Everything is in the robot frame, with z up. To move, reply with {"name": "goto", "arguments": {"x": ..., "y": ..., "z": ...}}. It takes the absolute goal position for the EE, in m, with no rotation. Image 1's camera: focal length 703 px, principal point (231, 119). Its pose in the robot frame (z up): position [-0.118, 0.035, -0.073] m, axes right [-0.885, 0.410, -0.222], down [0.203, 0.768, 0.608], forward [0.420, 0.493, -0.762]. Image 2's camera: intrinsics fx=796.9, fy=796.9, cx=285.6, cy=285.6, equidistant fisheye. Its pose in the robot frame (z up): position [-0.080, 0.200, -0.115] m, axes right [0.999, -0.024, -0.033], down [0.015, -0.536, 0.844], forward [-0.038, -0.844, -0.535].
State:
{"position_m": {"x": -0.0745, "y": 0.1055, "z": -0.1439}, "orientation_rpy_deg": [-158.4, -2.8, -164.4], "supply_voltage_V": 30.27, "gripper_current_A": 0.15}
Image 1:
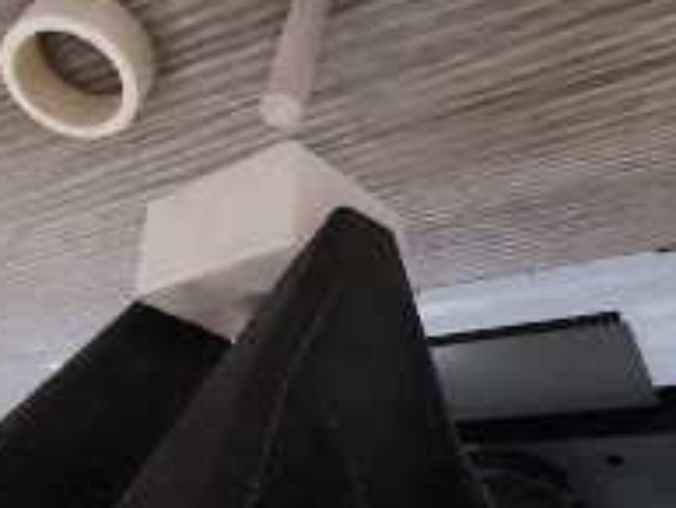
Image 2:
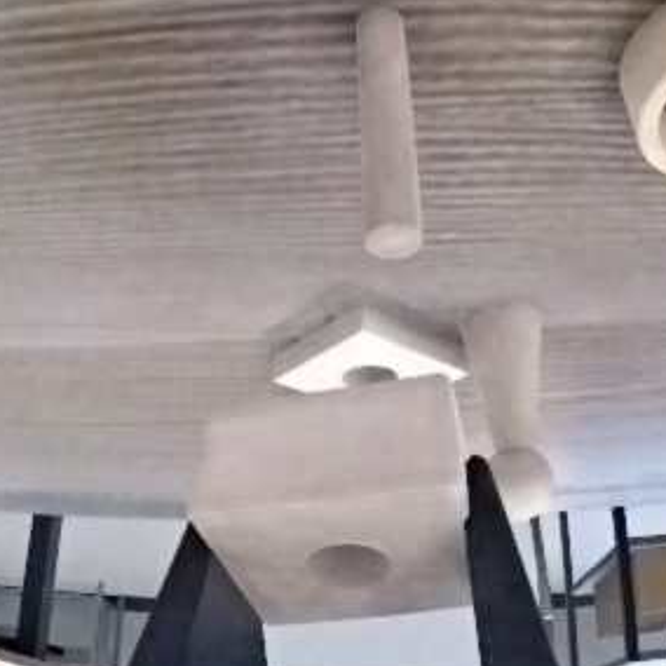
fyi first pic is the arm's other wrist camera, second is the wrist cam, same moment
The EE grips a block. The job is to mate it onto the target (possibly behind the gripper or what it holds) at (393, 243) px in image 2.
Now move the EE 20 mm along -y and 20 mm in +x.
{"name": "goto", "arguments": {"x": -0.0545, "y": 0.0855, "z": -0.1439}}
